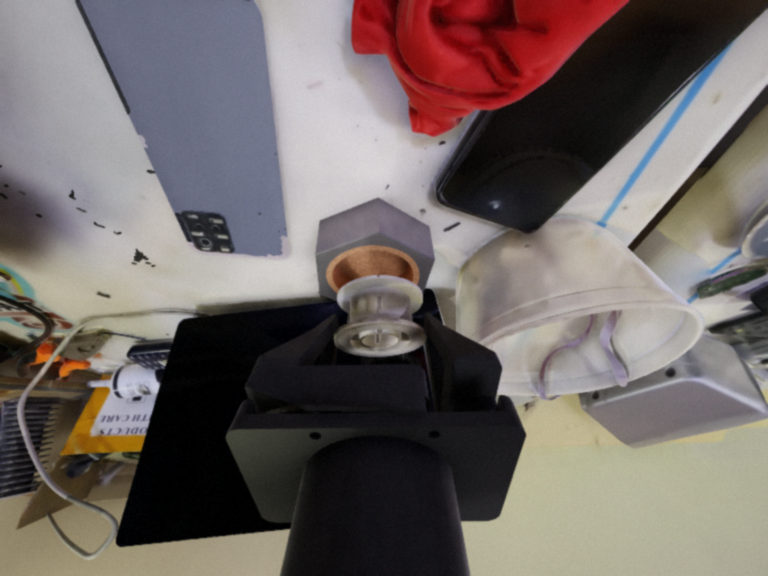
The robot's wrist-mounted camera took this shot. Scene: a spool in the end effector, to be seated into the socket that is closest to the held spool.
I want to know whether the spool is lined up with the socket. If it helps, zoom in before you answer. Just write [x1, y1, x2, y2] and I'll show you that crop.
[290, 210, 440, 360]
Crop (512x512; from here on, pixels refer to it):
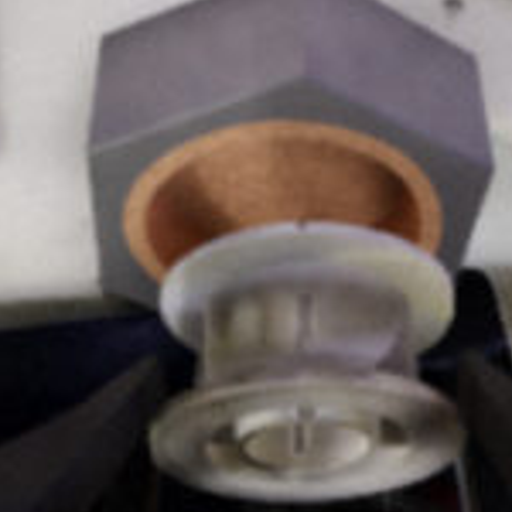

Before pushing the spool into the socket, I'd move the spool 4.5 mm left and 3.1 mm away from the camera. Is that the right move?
No. Tilt the spool's rear end 4.9 degrees toward the camera, pivoting on its leading end. Then make that move, and guide it straight in.

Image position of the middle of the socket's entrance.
(285, 234)

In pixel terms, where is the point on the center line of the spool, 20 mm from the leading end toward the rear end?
(309, 396)

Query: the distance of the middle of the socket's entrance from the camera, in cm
22.6 cm

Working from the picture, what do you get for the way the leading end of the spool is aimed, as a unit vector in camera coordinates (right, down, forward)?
[-0.01, -0.85, 0.52]

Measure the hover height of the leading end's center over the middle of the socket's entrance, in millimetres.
19.7

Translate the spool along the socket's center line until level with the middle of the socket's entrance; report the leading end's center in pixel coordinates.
(307, 224)
